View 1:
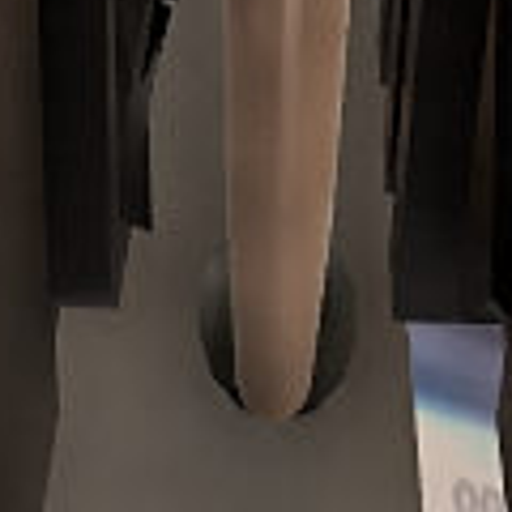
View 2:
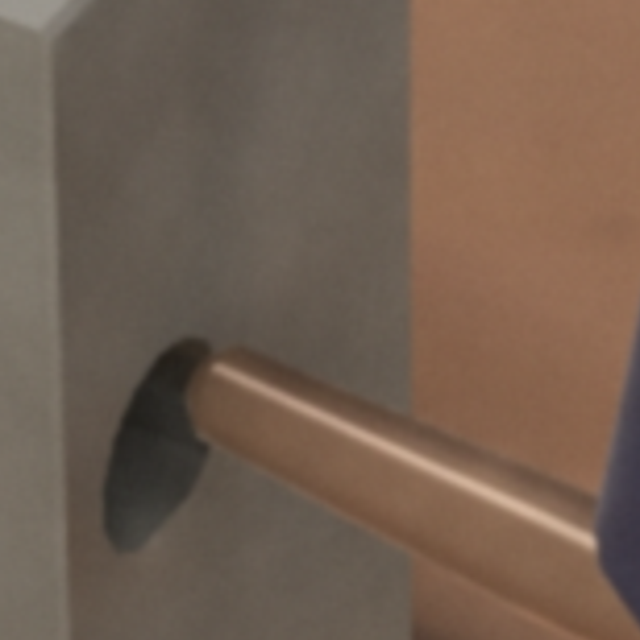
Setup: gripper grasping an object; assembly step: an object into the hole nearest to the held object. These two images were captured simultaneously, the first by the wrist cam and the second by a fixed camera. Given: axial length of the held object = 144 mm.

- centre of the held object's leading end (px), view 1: (273, 386)
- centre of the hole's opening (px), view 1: (276, 313)
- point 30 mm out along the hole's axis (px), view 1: (290, 102)
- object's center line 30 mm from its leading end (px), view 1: (282, 104)
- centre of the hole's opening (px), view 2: (162, 443)
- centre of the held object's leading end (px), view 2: (197, 380)
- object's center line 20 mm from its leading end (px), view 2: (512, 532)
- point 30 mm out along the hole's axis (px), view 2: (636, 619)
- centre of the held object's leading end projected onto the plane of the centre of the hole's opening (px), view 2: (163, 368)
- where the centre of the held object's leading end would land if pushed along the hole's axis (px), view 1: (272, 399)
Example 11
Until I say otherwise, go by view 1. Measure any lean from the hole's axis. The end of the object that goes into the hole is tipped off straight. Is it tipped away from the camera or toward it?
toward
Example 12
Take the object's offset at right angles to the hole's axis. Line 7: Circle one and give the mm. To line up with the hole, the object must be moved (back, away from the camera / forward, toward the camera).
Back, away from the camera, 5.4 mm
